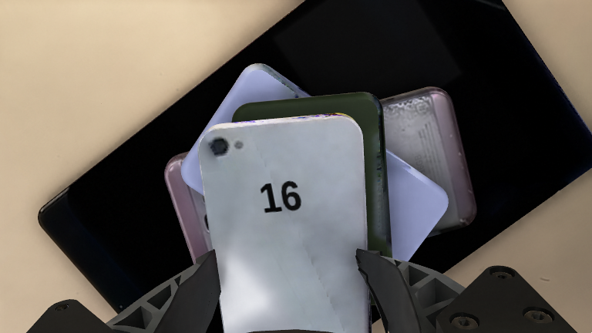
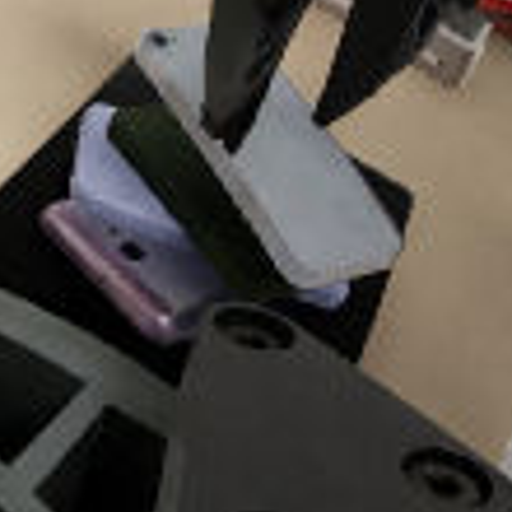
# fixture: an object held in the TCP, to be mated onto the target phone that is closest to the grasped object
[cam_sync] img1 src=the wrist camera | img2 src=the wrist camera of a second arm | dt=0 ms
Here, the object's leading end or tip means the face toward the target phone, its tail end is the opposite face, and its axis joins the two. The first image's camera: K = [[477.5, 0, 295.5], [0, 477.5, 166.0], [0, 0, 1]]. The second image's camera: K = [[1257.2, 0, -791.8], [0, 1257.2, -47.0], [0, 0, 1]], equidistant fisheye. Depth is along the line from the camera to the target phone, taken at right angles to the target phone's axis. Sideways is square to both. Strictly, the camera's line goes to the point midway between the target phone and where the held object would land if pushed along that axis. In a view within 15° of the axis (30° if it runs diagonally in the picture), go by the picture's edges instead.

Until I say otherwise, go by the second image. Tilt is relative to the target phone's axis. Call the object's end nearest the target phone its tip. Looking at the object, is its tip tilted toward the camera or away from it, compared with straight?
away
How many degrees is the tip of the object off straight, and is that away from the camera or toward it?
5°, away from the camera
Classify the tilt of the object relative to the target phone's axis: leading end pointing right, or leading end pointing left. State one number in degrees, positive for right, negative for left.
-5
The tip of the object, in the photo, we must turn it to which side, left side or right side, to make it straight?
right
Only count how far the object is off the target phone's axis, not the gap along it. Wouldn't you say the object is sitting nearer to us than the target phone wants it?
Yes
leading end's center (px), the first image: (291,257)
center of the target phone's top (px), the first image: (315,208)
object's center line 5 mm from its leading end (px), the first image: (291,263)
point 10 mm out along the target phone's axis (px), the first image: (317,214)
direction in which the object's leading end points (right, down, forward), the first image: [-0.02, -0.27, 0.96]
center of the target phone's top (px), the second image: (238,180)
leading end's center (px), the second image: (264,152)
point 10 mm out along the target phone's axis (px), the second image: (249,157)
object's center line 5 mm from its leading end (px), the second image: (271,140)
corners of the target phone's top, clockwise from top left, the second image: (105,106), (222,96), (369,257), (253,283)
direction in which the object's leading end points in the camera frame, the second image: [0.01, 0.81, 0.59]
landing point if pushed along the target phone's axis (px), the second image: (236,207)
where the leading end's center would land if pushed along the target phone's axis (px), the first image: (291,239)
